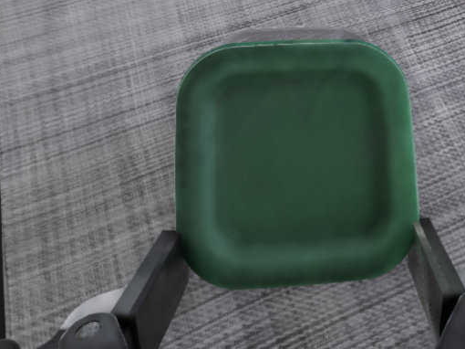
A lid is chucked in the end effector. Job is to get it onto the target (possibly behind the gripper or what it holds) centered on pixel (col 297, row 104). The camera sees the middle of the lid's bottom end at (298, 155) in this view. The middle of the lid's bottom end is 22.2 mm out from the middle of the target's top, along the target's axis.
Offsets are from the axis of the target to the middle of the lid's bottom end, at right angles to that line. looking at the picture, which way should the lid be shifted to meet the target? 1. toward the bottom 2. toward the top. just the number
2

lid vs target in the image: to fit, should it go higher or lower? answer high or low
high

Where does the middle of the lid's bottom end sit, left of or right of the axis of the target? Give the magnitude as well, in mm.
right, 2.1 mm

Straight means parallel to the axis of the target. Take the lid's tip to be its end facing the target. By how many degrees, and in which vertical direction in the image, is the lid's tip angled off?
14° up

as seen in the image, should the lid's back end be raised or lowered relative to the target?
it should be raised.
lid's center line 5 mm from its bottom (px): (297, 156)
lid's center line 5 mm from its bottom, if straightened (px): (297, 152)
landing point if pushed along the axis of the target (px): (299, 165)
